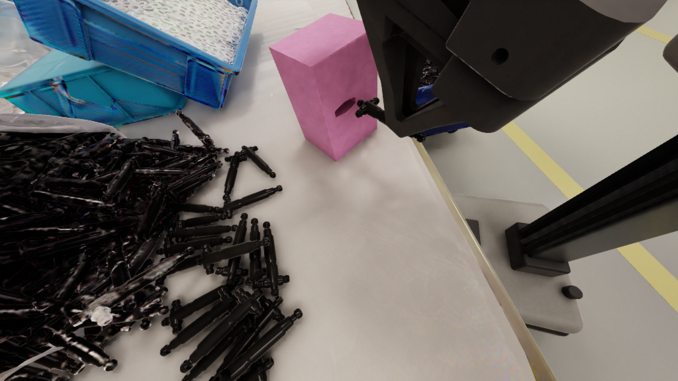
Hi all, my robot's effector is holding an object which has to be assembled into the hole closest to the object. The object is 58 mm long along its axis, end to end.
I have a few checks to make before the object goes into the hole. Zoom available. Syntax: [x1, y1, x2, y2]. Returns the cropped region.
[290, 40, 460, 210]
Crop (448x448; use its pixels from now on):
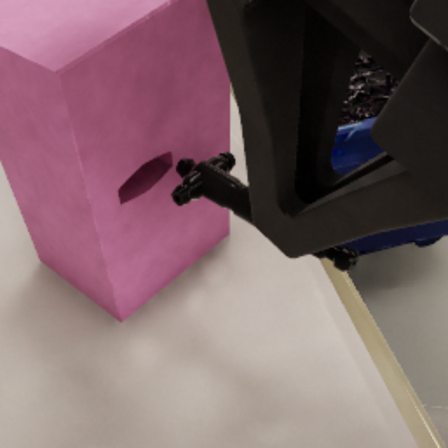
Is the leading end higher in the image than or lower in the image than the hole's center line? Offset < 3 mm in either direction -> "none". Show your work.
Leading end at [181, 165], hole at [146, 177]
Gap along the axis ≈ 8.7 mm
Pushed straight in, it lands at [160, 155]
Its miss has a component of 26.8 px toward the top of the picture
Scale that way ≈ 3.64 px/mm
Offset = 26.8 / 3.64 = 7.4 mm
Answer: higher
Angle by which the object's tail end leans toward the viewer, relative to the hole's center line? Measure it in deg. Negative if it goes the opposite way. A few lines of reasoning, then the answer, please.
Leading end at [181, 165]
50 mm back along its center line: [326, 247]
If it were straight, that would be at [328, 241]
The difference has a component of 1.1 px away from the viewer
At about 1.46 px/mm, that's 1.1 / 1.46 = 0.8 mm
Its tail end leans asin(0.8 / 50) = 1° that way, so its leading end points toward the viewer
Answer: -1
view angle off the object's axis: 54°
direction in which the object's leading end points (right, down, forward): [-0.67, -0.59, 0.45]
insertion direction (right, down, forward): [-0.67, -0.57, 0.47]
